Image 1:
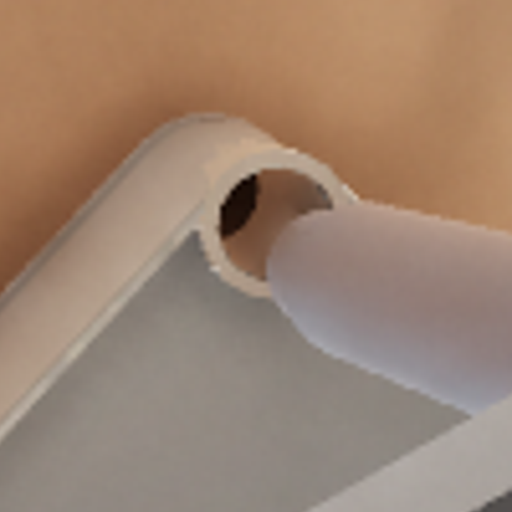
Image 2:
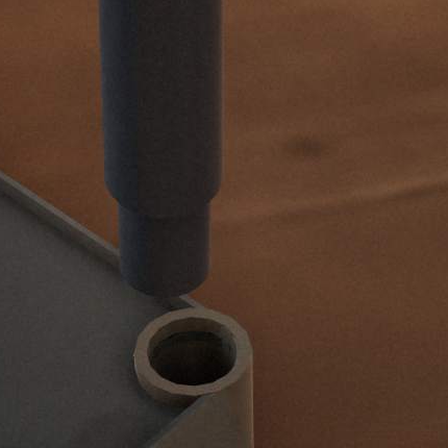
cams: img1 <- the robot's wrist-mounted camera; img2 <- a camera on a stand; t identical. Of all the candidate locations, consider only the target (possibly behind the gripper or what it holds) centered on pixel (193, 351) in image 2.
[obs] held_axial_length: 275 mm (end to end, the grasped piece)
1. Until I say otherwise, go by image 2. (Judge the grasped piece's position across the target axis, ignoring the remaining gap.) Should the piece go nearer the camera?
No
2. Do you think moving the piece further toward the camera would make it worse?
Yes
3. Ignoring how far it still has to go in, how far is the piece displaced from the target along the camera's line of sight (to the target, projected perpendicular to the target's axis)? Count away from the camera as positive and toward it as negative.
-2 mm
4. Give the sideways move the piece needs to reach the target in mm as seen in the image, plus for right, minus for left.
+3 mm
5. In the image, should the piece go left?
No
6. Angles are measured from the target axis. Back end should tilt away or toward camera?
away
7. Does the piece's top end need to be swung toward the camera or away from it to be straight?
The top end needs to be swung away from the camera.
